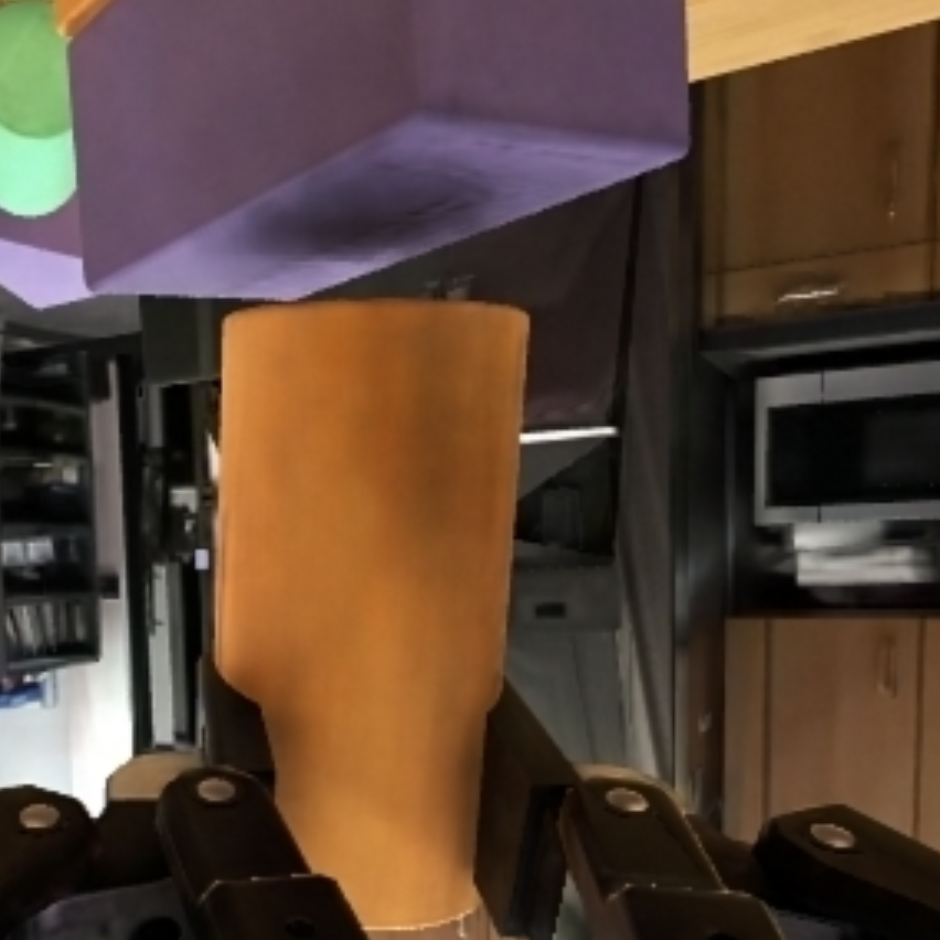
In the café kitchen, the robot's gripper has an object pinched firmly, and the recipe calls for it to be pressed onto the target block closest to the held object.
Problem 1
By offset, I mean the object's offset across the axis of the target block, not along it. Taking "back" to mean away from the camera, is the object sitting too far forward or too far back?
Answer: too far forward
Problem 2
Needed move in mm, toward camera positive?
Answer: -4.8 mm
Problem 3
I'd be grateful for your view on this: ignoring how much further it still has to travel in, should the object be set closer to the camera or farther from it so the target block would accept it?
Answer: farther
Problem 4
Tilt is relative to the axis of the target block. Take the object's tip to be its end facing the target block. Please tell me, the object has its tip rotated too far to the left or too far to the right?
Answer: Too far to the right.
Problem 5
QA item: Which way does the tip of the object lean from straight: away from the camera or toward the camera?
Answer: The tip leans 3.9° toward the camera.
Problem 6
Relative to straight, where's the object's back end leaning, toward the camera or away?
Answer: It's leaning away from the camera.
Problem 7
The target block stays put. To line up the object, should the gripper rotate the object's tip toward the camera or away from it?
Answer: Rotate the tip 3.9° away from the camera.
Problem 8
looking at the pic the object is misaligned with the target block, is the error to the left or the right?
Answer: to the right
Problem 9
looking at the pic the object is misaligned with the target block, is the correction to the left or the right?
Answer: to the left
